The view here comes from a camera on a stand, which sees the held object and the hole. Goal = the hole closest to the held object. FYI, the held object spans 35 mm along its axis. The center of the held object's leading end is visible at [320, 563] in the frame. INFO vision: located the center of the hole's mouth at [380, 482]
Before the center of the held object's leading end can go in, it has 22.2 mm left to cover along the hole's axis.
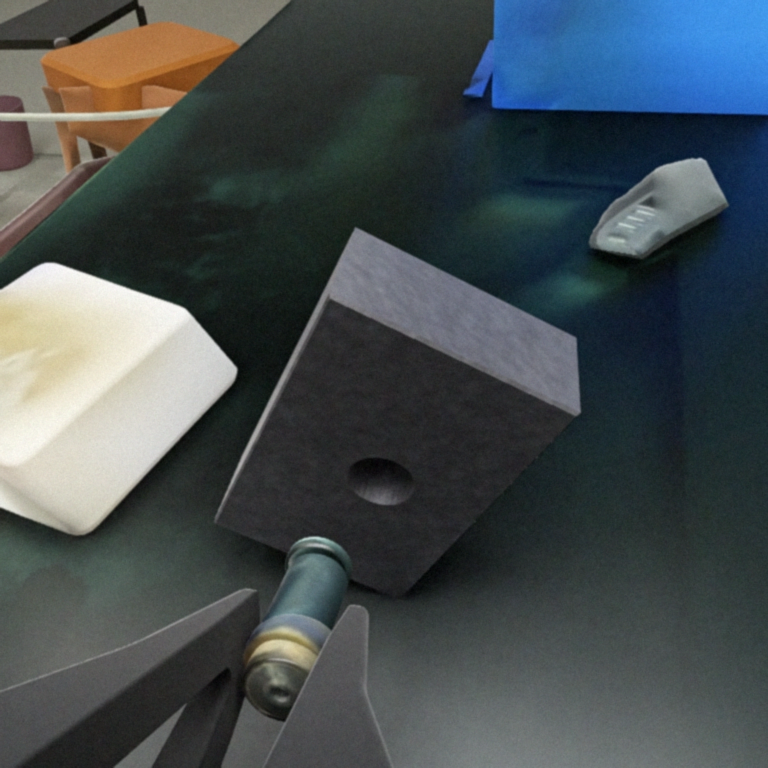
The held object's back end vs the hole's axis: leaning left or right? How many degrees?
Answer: 3.2 deg left
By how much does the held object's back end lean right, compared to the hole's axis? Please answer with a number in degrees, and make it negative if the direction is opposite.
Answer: -3.2
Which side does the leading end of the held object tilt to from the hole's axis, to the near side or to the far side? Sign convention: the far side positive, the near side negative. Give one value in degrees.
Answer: 15.9
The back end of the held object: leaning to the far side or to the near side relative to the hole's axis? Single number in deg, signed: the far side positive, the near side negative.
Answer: -15.9
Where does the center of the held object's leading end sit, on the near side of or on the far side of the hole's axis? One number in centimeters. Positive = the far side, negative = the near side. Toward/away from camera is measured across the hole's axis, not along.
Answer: 0.45
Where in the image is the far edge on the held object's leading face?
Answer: [313, 588]
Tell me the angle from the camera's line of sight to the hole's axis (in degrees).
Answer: 49.7
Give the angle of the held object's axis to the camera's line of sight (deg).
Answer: 41.3
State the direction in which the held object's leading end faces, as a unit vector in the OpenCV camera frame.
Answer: [0.16, -0.41, 0.90]
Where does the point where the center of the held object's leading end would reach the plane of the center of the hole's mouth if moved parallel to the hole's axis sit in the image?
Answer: [341, 485]
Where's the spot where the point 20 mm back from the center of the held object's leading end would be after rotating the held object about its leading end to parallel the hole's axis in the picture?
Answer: [296, 649]
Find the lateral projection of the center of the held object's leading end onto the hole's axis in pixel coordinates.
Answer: [363, 561]
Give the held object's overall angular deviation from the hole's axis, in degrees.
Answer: 16.2
